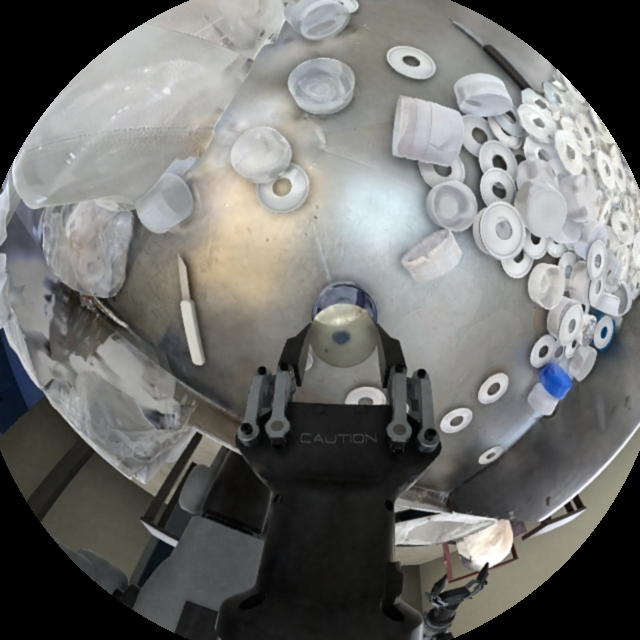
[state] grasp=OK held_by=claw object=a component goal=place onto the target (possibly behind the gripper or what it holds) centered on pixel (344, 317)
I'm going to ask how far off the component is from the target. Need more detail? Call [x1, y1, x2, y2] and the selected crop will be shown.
[280, 240, 440, 400]
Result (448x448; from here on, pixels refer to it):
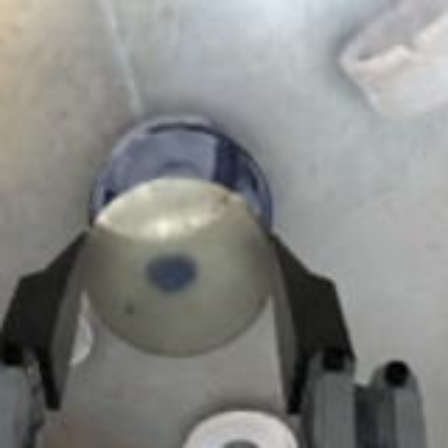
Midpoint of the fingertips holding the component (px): (178, 238)
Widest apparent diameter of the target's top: 185 px
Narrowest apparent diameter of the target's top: 172 px
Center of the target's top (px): (180, 217)
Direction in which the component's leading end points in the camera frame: [0.11, -0.31, 0.95]

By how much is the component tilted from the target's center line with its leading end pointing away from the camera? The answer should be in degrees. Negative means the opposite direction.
4

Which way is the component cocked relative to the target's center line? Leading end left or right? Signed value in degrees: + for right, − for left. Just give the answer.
0
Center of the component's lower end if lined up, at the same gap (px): (180, 251)

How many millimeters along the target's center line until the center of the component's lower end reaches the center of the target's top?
Hard to tell at this size: probably 16 to 39 mm. A closer look would settle it.
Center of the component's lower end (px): (178, 270)
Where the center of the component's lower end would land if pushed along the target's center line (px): (178, 234)

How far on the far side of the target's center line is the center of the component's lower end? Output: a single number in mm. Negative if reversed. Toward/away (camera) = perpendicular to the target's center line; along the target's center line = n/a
6

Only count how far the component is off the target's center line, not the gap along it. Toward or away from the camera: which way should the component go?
Toward the camera
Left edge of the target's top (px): (87, 216)
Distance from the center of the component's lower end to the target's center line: 6 mm
